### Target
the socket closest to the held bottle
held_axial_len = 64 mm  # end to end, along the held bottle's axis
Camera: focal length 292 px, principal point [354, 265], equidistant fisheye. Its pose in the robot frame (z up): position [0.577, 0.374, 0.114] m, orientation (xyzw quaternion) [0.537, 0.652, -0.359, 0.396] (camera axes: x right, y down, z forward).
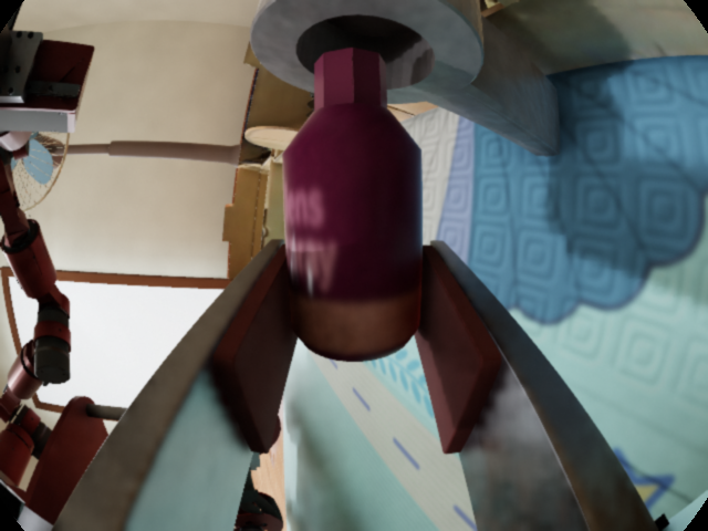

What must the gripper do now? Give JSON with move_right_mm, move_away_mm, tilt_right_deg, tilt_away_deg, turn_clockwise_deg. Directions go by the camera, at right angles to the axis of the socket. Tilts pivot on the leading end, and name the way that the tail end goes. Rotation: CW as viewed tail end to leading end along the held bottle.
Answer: {"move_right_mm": 3.2, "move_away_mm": 1.4, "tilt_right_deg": -8, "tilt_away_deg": -7, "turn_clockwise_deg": 0}
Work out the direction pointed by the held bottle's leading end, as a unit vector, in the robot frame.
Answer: [-0.98, 0.06, 0.17]
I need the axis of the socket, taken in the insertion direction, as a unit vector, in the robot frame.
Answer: [-1.00, 0.00, 0.00]
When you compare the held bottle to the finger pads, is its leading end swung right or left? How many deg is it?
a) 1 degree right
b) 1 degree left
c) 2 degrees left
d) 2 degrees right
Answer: c
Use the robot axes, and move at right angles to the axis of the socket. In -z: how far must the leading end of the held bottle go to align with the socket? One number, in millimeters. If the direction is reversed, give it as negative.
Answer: 4
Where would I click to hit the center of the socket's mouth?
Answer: [364, 59]
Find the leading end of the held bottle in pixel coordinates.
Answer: [350, 62]
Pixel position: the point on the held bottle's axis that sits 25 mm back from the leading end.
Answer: [352, 167]
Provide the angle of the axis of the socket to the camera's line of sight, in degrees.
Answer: 57
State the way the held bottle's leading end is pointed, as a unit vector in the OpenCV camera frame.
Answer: [-0.02, -0.97, -0.25]
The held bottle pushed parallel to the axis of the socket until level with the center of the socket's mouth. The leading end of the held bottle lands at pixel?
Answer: [351, 54]
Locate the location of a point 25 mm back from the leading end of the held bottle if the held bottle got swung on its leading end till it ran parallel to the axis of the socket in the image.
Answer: [336, 164]
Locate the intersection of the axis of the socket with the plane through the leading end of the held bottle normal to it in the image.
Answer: [363, 67]
